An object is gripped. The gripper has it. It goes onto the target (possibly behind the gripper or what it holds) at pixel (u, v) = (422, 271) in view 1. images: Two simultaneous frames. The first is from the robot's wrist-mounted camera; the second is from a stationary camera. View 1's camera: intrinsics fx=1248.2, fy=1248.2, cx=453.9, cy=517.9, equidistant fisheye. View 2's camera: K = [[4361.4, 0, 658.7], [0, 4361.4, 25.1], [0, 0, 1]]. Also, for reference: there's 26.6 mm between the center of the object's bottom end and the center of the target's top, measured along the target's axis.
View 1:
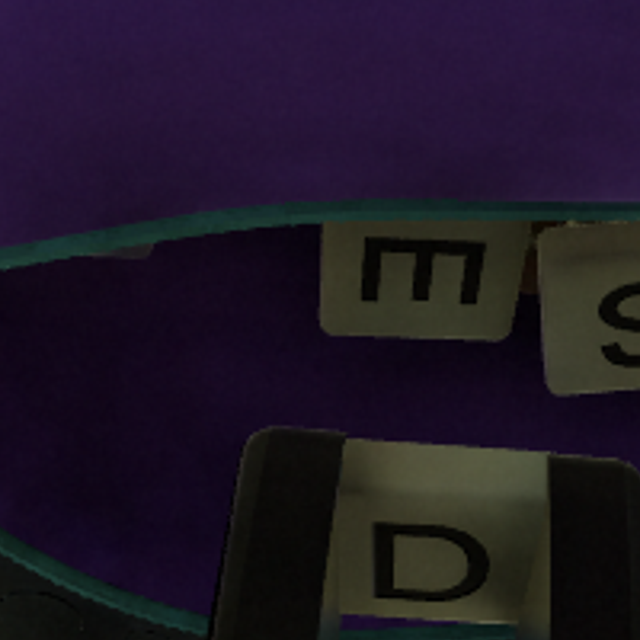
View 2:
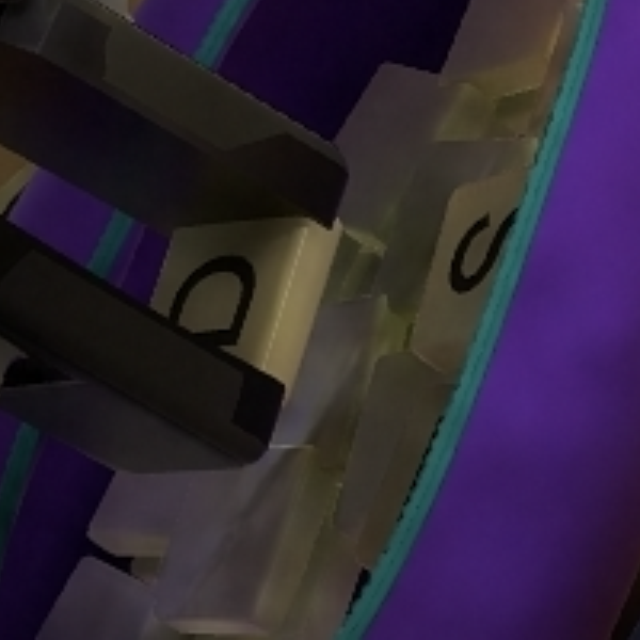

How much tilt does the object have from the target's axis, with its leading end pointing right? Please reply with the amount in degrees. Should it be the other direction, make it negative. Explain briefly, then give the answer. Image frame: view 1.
Leading end at (435, 513)
10 mm back along its center line: (429, 623)
If it were straight, that would be at (440, 621)
The difference has a component of 11.4 px left
At about 13.36 px/mm, that's 11.4 / 13.36 = 0.9 mm
Its tail end leans asin(0.9 / 10) = 5° that way, so its leading end points right
Answer: +5
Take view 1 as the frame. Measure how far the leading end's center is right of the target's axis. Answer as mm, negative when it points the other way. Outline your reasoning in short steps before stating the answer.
Leading end at (435, 513), target at (422, 271)
Gap along the axis ≈ 26.6 mm
Pushed straight on, it lands at (425, 283)
Its miss has a component of 2.0 px right
Scale that way ≈ 10.81 px/mm
Offset = 2.0 / 10.81 = 0.2 mm
Answer: +0.2
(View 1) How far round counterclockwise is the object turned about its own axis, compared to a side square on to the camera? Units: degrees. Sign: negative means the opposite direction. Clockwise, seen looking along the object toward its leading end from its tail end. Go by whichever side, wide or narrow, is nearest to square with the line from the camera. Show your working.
Across its leading end, its midline runs from (317, 505) to (553, 521)
Square to the camera, that would run from (317, 506) to (553, 520)
So it's rolled about 1° clockwise
Answer: -1
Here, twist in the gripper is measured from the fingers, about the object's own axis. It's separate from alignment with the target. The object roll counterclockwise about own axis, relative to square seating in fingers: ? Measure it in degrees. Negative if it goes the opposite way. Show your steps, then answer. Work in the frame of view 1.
Across its leading end, its midline runs from (317, 505) to (553, 521)
Square in the fingers, that would run from (317, 504) to (553, 522)
So it's rolled about 1° counterclockwise
Answer: +1
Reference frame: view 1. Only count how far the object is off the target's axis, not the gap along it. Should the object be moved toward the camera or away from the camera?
toward the camera
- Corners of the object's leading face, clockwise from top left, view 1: (313, 432), (569, 449), (539, 582), (321, 568)
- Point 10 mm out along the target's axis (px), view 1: (426, 348)
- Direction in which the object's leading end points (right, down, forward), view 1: [0.04, -0.82, 0.57]
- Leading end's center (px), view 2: (249, 322)
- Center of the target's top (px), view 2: (445, 468)
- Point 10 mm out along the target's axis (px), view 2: (369, 416)
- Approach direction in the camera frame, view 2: [0.66, 0.52, 0.54]
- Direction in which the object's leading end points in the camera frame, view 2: [0.66, 0.46, 0.60]
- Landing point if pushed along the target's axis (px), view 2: (457, 464)
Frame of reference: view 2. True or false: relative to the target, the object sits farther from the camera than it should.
False
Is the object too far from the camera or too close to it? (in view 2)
Too close to the camera, by 1.3 mm.
